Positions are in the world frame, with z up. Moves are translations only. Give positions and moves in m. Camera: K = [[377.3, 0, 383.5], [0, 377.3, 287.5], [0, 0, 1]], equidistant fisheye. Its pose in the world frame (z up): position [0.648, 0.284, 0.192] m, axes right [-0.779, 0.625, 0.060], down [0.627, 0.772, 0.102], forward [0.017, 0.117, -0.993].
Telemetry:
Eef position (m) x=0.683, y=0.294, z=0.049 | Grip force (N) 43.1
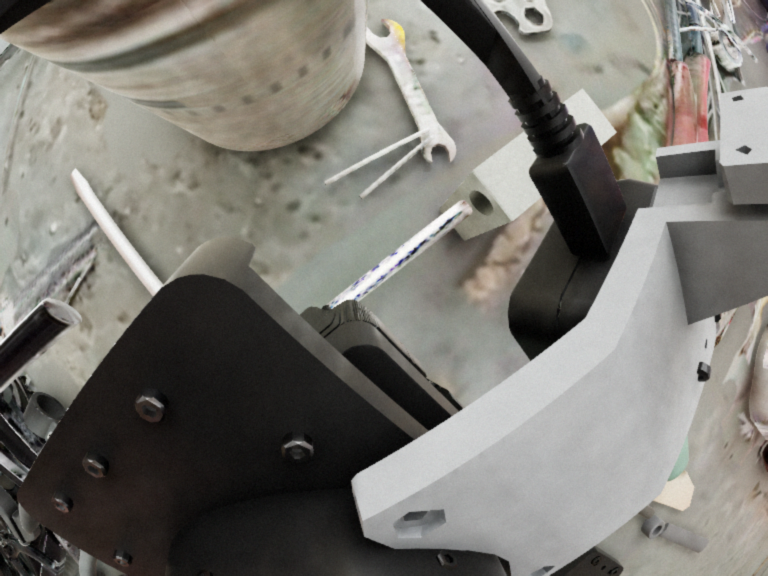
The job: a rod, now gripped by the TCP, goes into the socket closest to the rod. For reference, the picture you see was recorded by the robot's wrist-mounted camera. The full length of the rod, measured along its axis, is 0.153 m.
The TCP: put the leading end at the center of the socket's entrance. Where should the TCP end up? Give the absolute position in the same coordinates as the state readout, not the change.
x=0.678, y=0.296, z=0.050
